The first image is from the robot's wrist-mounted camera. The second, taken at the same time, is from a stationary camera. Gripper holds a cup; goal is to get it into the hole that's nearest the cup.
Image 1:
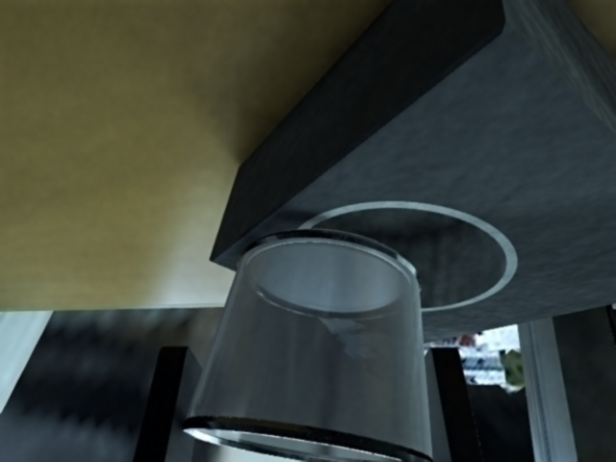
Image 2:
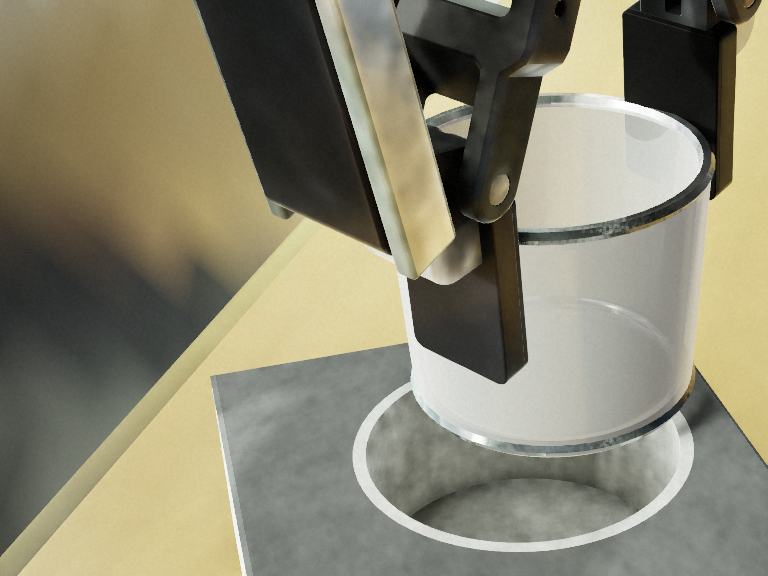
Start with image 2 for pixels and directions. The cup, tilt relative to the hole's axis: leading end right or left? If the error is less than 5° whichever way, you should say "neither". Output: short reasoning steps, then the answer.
Leading end at (551, 382)
50 mm back along its center line: (545, 162)
If it were straight, that would be at (545, 161)
The difference has a component of 0.1 px right
At about 5.28 px/mm, that's 0.1 / 5.28 = 0.0 mm
Its tail end leans asin(0.0 / 50) = 0° that way
Final answer: neither
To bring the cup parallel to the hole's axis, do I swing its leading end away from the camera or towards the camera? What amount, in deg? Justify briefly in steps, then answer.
If it were straight, the cup would be seen about 57° from end-on
It's seen about 57° from end-on
Its tail end leans 57 - 57 = 0°
Final answer: 0°
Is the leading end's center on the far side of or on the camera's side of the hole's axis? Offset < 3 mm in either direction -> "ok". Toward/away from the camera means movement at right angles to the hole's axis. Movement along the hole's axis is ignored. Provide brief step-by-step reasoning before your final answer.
Image 2: leading end at (551, 382), hole at (521, 443)
Image 1: leading end at (328, 274), hole at (394, 268)
Let g be the gap along the axis, d the offset away from image 2's camera, and s the offset to the right in image 2
s ≈ 6.6 mm
In image 2 it looks 12.4 mm out along the axis: 0.82 g + 0.57 d - 0.01 s = 12.4
In image 1 it looks -20.9 mm across the axis (right is positive): -0.86 d - 0.51 s = -20.9
Solving: g = 1.0 mm, d = 20.4 mm
Final answer: far side
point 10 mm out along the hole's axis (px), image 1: (393, 298)
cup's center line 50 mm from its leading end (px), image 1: (305, 448)
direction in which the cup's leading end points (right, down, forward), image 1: [0.14, -0.83, 0.54]
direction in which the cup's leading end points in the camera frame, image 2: [0.08, 0.87, 0.49]
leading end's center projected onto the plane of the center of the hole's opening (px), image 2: (551, 385)
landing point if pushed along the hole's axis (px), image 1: (328, 271)
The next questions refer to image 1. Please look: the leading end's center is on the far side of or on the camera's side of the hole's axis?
far side
